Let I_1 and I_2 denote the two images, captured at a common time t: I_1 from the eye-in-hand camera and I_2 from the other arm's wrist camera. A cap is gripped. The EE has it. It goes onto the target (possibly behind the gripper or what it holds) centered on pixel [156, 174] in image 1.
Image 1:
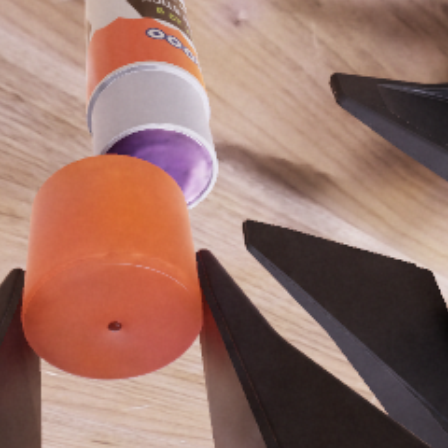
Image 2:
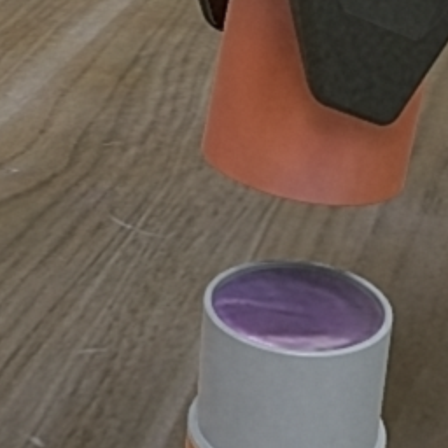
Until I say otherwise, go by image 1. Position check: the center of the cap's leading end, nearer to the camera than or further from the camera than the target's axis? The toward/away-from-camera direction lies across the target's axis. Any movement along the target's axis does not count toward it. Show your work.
Image 1: leading end at [110, 219], target at [156, 174]
Image 2: leading end at [301, 163], target at [297, 303]
Let g be the gap along the axis, d the offset away from image 1's camera, and s the offset to the right in image 1
s ≈ -9.1 mm
In image 1 it looks 6.7 mm out along the axis: 0.66 g + 0.75 d + 0.04 s = 6.7
In image 2 it looks 18.4 mm out along the axis: 0.87 g - 0.26 d - 0.43 s = 18.4
Solving: g = 15.4 mm, d = -4.1 mm
=> Nearer
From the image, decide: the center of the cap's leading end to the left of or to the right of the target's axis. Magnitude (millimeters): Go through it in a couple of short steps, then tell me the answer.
Leading end at [110, 219], target at [156, 174]
Gap along the axis ≈ 15.5 mm
Pushed straight on, it lands at [107, 162]
Its miss has a component of 47.1 px to the left
Scale that way ≈ 5.18 px/mm
Offset = 47.1 / 5.18 = 9.1 mm
=> Left, 9.1 mm
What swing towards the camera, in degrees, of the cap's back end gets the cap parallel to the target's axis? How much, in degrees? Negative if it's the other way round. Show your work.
If it were straight, the cap would be seen about 45° from end-on
It's seen about 38° from end-on
Its back end leans 45 - 38 = 7° nearer to the camera, so its leading end points further from the camera
=> -7
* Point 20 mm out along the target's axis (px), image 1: [165, 250]
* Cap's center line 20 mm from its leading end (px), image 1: [113, 303]
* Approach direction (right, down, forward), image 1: [-0.11, -0.70, 0.71]
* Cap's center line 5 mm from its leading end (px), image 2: [308, 128]
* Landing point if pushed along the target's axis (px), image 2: [292, 266]
